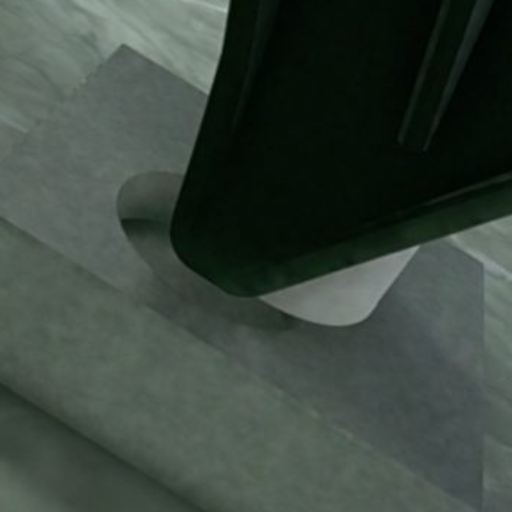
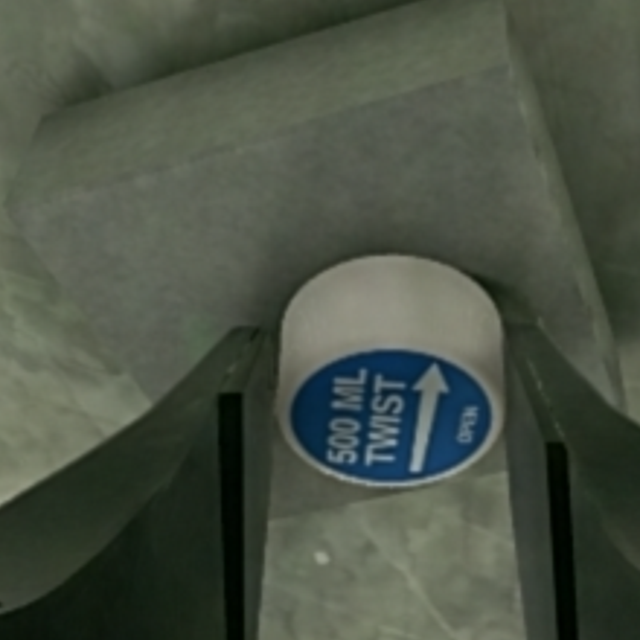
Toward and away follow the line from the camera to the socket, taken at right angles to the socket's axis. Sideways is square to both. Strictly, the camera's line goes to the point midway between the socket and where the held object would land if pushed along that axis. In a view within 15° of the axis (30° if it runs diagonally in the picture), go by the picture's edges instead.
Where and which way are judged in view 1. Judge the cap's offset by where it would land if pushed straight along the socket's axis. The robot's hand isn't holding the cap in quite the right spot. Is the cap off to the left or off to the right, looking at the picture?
It's off to the right.
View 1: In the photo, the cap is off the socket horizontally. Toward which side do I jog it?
The left side
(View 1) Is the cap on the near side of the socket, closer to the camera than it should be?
No
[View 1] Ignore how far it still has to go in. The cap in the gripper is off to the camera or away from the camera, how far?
Away from the camera, 4.7 mm.
